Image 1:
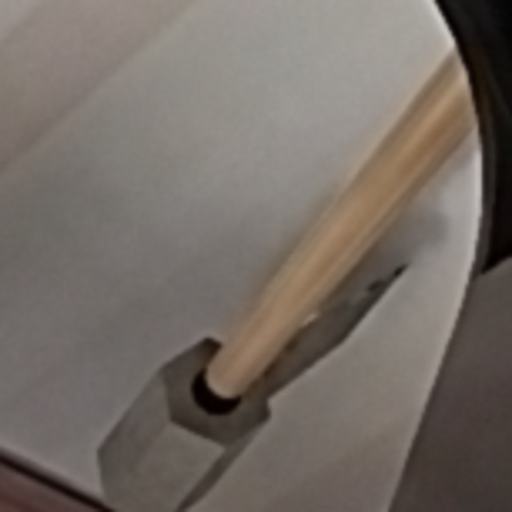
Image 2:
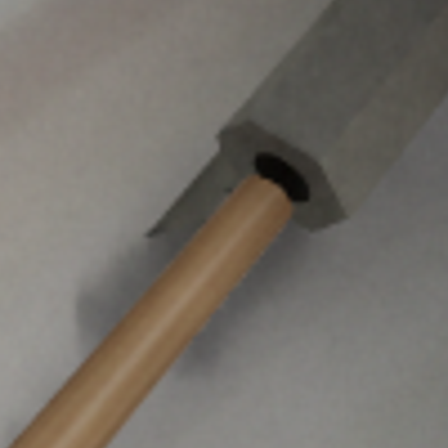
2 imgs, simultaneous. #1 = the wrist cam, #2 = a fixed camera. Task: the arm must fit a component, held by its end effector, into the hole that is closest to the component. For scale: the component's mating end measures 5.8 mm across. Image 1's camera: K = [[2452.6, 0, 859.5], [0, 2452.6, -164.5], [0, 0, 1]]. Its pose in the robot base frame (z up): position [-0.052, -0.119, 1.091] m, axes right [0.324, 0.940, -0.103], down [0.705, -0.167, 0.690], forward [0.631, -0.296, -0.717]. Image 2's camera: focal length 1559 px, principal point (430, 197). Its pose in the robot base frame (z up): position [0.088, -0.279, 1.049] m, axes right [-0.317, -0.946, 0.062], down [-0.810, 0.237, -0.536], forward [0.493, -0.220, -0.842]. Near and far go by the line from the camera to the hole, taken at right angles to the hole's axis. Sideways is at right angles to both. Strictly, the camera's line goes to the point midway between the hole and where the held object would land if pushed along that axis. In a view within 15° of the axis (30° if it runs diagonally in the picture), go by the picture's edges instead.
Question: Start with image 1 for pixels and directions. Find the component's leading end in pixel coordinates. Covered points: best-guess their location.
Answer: (226, 377)
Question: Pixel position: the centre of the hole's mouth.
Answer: (216, 391)
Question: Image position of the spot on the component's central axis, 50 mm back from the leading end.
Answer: (368, 204)
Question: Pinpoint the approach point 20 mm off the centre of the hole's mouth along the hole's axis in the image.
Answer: (274, 318)
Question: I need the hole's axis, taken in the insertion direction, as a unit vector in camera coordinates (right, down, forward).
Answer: [-0.52, 0.58, 0.63]
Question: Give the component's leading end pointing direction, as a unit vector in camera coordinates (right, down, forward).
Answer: [-0.49, 0.54, 0.68]
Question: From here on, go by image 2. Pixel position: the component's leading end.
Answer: (270, 195)
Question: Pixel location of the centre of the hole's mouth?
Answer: (281, 178)
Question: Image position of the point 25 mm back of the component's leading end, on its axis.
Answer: (105, 391)
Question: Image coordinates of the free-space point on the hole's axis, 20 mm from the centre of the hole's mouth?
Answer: (150, 337)
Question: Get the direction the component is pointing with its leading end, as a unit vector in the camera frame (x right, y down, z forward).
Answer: [0.51, -0.67, 0.54]
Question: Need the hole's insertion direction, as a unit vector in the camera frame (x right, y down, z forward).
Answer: [0.52, -0.70, 0.48]
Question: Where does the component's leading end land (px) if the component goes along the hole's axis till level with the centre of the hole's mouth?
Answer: (278, 185)
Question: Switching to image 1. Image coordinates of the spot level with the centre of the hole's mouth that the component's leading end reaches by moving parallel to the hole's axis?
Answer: (222, 382)
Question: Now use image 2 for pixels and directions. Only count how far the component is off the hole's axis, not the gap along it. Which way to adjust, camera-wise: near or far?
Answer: Near.
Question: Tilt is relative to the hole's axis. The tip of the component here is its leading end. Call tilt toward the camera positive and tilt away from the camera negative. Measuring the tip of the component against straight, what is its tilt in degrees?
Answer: -4°
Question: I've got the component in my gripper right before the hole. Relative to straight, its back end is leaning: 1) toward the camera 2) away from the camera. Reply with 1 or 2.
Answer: 1
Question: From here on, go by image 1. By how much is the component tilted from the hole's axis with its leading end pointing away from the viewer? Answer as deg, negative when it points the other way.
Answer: +4
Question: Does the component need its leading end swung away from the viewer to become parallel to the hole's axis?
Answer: no
